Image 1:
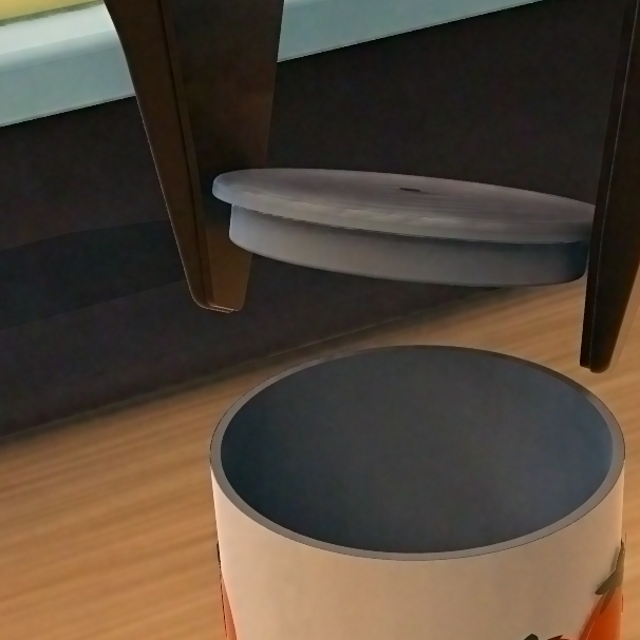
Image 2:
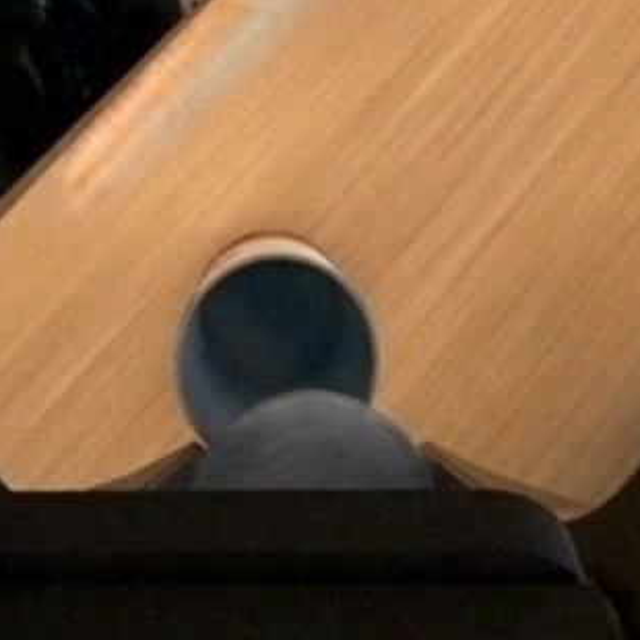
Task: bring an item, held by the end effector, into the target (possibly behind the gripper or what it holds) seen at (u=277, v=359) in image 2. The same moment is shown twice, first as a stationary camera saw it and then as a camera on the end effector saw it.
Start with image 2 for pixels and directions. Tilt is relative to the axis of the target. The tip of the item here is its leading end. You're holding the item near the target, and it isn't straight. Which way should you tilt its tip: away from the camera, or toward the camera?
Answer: away
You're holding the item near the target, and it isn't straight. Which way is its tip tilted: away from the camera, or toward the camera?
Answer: toward
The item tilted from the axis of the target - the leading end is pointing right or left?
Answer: Right
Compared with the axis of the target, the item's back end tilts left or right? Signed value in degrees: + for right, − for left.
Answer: -6.5
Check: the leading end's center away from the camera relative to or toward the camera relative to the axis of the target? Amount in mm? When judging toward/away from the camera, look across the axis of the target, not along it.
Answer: Away, 21.0 mm
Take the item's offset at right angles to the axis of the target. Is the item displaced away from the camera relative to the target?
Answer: Yes
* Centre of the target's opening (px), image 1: (412, 439)
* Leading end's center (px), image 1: (403, 253)
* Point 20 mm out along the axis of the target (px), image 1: (407, 273)
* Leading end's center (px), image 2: (311, 489)
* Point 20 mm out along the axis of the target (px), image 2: (280, 387)
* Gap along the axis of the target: 12.7 mm
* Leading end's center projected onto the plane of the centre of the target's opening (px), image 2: (306, 462)
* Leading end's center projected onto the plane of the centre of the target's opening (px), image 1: (406, 348)
